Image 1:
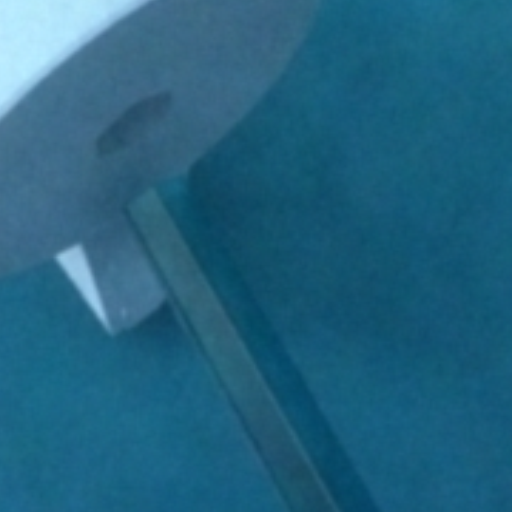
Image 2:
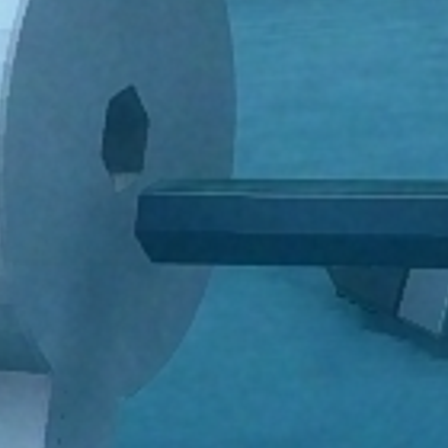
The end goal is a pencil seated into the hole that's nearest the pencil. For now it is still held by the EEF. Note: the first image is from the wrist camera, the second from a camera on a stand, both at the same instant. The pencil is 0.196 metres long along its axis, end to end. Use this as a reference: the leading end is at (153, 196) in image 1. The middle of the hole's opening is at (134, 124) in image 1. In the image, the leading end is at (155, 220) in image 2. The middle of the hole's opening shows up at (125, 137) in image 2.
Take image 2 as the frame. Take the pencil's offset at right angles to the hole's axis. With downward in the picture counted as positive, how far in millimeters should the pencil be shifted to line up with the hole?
-7.8 mm
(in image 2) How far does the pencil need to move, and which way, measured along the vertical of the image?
7.8 mm toward the top
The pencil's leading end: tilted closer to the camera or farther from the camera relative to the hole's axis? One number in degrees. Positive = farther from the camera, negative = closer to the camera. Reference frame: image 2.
7
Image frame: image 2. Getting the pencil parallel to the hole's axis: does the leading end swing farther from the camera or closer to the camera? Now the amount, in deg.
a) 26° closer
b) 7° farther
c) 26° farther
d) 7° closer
d
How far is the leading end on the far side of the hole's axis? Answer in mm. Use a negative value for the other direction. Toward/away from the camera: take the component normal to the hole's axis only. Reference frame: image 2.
-2.8
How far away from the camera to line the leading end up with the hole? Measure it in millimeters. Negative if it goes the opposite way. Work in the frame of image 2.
2.8
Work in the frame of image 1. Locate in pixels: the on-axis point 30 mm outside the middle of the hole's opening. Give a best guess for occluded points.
(314, 355)
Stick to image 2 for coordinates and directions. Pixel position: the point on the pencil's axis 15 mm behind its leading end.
(288, 222)
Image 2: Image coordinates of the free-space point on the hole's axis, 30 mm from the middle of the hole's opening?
(410, 156)
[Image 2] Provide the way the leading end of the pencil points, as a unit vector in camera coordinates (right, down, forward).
[-0.83, 0.00, 0.56]
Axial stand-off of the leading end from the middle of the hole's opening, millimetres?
5.2 mm
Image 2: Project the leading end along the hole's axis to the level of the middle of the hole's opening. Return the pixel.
(107, 217)
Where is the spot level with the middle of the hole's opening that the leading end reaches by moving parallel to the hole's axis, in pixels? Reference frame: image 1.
(125, 160)
